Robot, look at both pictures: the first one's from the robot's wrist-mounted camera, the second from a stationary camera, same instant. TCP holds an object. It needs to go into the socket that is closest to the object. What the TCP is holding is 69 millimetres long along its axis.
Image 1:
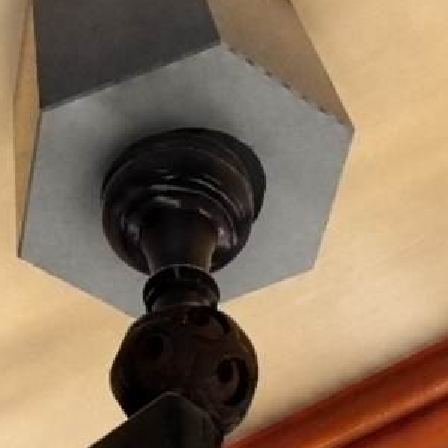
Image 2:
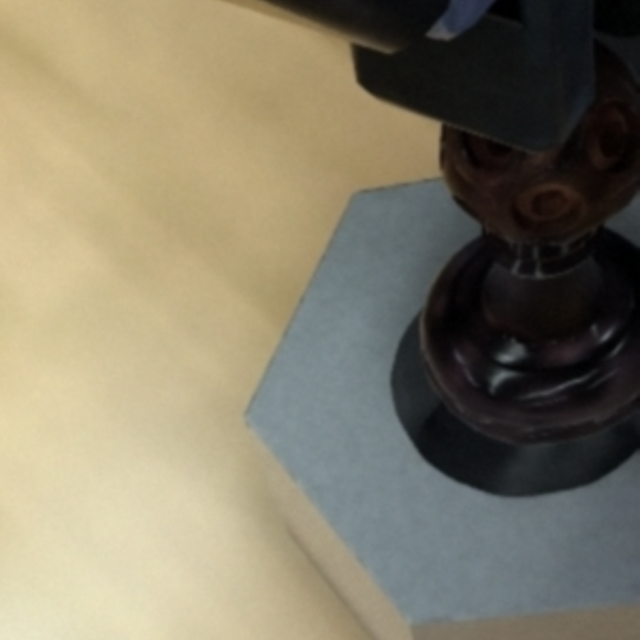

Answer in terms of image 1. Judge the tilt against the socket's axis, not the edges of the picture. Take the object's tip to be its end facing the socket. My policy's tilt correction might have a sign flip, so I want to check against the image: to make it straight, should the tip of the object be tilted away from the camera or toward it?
The tip should be tilted toward the camera.
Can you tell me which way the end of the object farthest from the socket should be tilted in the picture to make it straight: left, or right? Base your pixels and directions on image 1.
Right
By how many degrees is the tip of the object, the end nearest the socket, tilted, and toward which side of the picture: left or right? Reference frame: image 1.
7° to the right
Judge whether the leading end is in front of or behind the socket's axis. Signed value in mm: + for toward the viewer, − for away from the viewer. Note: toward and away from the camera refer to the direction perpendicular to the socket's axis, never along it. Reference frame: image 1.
3
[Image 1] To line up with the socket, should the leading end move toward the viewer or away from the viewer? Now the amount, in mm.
3 mm away
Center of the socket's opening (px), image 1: (185, 196)
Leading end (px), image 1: (176, 191)
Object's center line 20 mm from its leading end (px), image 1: (178, 266)
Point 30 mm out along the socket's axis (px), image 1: (214, 315)
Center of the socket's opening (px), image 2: (524, 377)
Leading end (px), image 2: (544, 349)
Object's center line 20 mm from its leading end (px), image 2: (540, 260)
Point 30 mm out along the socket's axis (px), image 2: (524, 273)
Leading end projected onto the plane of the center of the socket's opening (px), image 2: (544, 355)
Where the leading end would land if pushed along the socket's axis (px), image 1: (174, 184)
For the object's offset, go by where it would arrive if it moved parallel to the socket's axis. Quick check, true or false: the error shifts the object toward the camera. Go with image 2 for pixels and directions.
False
